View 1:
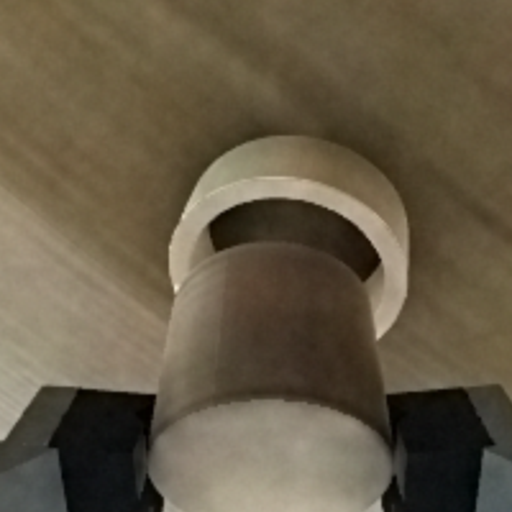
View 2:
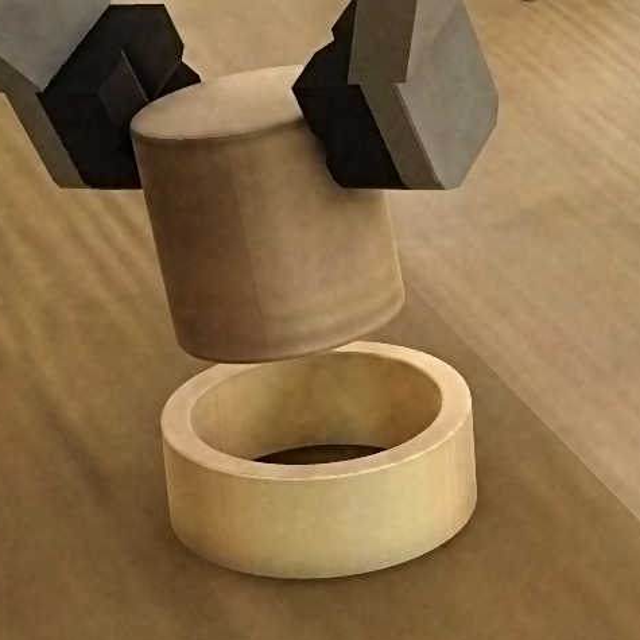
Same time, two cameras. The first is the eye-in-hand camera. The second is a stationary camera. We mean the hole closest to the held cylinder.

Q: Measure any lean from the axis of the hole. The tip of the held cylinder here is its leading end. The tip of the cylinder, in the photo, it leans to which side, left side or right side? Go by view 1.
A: left
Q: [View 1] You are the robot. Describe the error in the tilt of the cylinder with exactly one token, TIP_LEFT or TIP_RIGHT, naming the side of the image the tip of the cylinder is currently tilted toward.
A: TIP_LEFT
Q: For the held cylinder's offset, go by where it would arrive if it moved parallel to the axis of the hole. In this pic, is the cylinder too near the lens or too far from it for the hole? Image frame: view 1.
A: Too near
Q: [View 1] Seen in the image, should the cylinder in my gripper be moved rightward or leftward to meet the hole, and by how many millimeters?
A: Rightward, 0.9 mm
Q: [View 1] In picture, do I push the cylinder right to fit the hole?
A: Yes
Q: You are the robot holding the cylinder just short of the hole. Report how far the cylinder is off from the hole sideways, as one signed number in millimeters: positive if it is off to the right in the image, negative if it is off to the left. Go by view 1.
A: -0.9 mm
